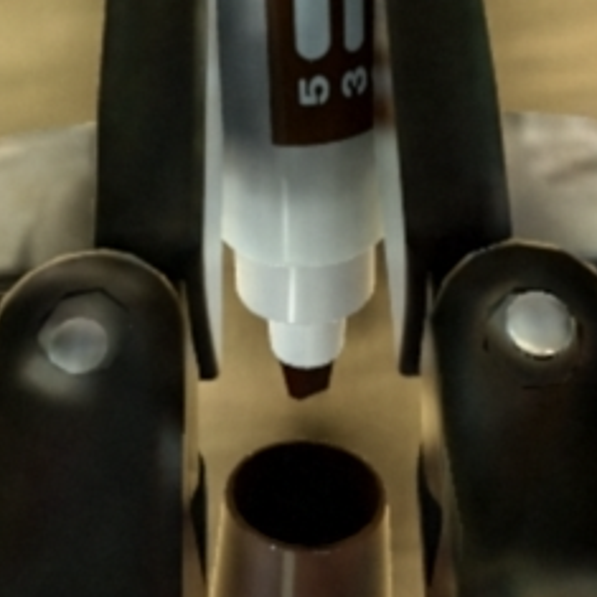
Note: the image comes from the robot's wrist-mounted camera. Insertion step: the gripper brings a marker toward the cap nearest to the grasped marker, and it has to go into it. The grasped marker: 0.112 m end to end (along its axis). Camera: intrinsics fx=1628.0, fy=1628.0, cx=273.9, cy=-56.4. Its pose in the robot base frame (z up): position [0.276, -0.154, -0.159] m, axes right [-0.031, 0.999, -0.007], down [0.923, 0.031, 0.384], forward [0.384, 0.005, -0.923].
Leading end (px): [312, 397]
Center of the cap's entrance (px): [306, 491]
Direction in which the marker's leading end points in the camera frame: [0.03, 0.91, 0.41]
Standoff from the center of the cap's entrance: 7.6 mm
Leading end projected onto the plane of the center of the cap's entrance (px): [309, 462]

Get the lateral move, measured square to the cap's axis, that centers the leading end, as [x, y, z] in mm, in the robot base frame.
[0.0, -0.4, 4.1]

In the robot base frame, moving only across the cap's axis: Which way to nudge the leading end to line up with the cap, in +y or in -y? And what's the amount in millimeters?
-y, 0.4 mm

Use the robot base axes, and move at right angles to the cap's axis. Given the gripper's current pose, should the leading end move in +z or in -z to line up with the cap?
+z

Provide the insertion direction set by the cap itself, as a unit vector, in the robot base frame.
[1.00, 0.00, 0.00]

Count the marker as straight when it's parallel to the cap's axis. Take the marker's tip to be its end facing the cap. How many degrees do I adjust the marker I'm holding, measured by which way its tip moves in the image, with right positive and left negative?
-4°

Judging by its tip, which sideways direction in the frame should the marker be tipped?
Left

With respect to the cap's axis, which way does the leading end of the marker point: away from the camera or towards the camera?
Away

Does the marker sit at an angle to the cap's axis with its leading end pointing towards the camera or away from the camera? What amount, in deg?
Away, 2°

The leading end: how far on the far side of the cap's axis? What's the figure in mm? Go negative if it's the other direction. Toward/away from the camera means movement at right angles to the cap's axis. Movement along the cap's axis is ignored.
4.1
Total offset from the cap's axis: 4.1 mm
